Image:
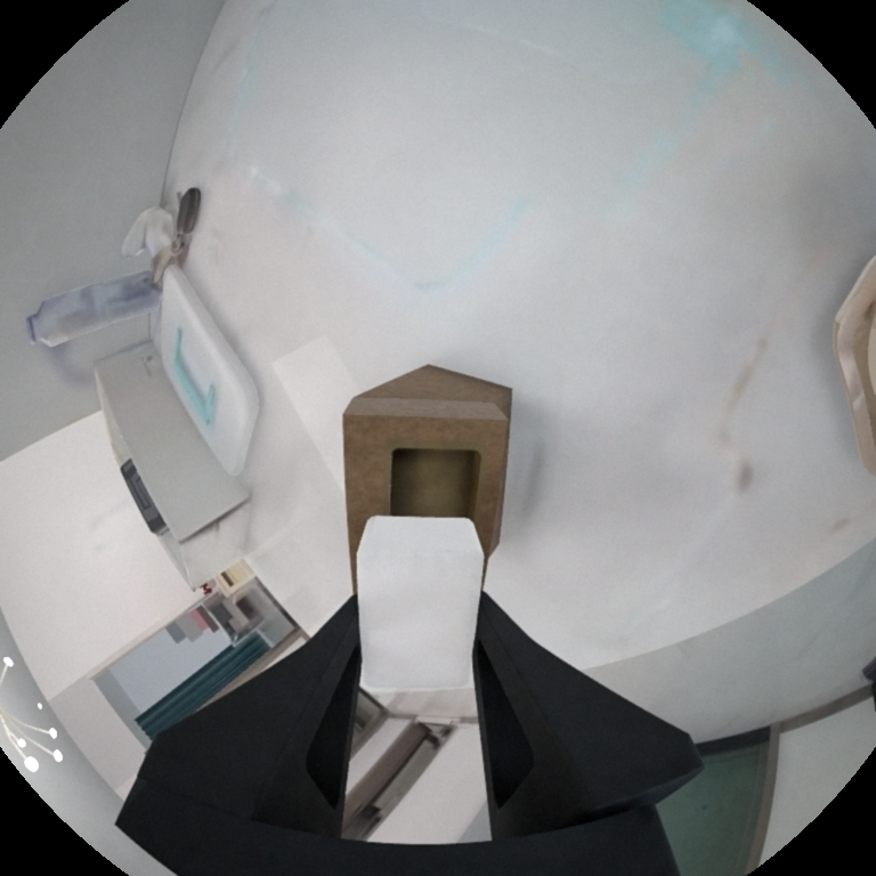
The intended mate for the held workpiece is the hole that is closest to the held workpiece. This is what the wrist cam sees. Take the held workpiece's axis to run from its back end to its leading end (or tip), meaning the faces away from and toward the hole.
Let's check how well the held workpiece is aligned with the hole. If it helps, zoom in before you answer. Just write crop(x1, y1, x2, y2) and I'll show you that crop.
crop(240, 400, 610, 770)
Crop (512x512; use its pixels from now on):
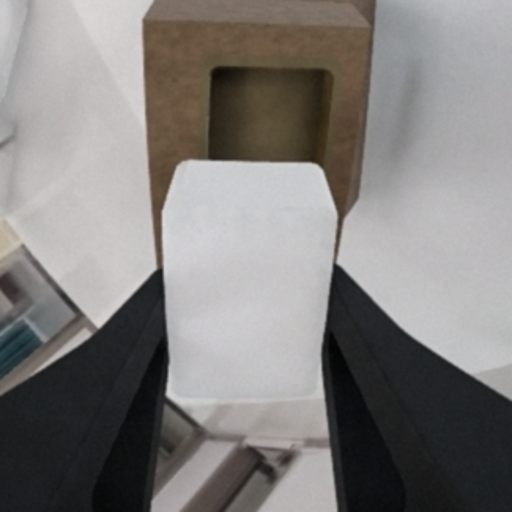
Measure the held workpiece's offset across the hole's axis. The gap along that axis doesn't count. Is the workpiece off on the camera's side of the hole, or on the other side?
the other side
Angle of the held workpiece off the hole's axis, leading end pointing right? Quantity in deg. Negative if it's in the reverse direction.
1.0
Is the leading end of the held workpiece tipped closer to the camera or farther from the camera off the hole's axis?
Farther
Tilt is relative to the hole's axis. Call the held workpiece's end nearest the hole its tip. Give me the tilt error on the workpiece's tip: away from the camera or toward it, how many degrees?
Away from the camera, 9.3°
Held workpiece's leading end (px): [244, 260]
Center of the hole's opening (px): [264, 155]
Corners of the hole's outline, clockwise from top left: [204, 65], [335, 69], [315, 227], [204, 226]
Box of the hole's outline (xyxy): [204, 65, 335, 227]
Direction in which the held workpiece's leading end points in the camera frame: [-0.05, -0.18, 0.98]
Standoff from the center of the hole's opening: 38.4 mm
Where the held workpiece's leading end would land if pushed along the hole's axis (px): [241, 174]
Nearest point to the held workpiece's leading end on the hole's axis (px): [274, 239]
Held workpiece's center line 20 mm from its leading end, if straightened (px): [247, 322]
